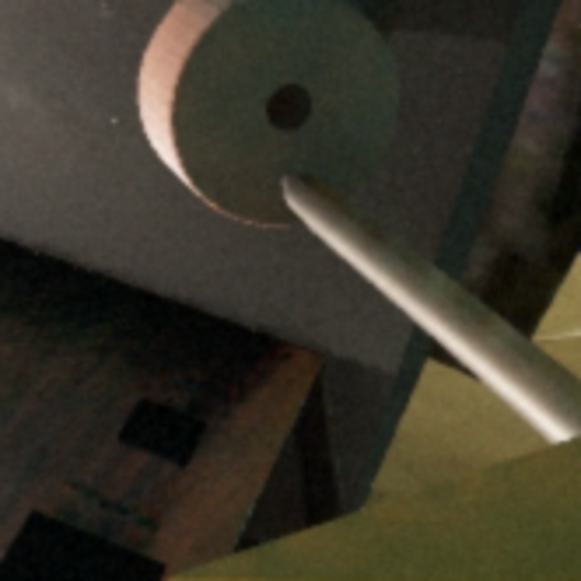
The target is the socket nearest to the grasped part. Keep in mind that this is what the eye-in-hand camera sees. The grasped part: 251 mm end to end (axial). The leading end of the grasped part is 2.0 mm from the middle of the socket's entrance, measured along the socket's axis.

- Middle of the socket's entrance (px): [289, 107]
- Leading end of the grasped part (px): [287, 179]
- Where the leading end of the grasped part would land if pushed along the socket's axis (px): [282, 175]

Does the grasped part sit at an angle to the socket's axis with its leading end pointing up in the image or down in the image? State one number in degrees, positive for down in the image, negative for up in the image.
-1.2

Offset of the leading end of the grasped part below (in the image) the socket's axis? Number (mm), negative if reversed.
8

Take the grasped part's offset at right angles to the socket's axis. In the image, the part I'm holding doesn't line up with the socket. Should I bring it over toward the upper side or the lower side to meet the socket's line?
upper
